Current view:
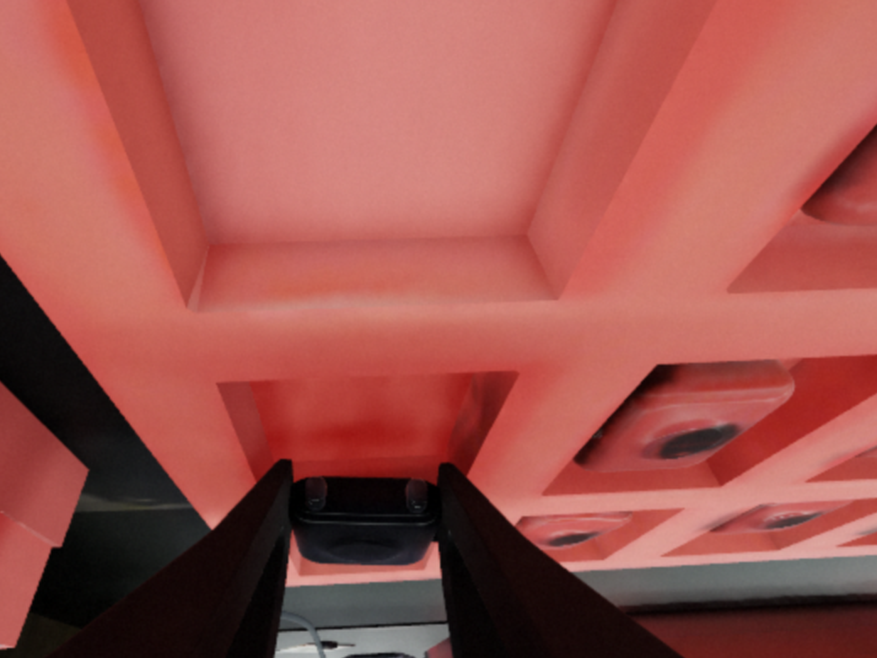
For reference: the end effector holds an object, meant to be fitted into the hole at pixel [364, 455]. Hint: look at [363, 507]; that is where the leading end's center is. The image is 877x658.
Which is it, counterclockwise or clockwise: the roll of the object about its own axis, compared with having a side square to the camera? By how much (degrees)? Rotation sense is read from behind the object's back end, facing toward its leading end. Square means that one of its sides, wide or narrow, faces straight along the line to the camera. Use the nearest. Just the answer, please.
1° clockwise

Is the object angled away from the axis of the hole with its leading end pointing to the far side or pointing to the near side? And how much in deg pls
1° to the far side

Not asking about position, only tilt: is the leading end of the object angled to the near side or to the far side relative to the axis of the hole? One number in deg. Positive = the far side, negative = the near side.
1

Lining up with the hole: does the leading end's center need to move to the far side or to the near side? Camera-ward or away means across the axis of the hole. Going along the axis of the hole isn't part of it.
Near side

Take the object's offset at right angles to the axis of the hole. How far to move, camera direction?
28 mm toward the camera.

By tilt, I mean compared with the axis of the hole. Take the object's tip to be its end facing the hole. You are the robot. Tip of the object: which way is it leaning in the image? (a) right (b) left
a

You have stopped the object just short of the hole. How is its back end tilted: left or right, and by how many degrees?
Left, 4°

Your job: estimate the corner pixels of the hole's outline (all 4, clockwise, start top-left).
[212, 379], [521, 368], [455, 500], [267, 509]

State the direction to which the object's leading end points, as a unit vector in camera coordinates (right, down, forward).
[0.02, -0.76, 0.65]

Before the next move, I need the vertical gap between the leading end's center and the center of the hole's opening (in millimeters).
1

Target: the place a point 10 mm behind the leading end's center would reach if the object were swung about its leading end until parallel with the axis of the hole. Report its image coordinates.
[366, 550]
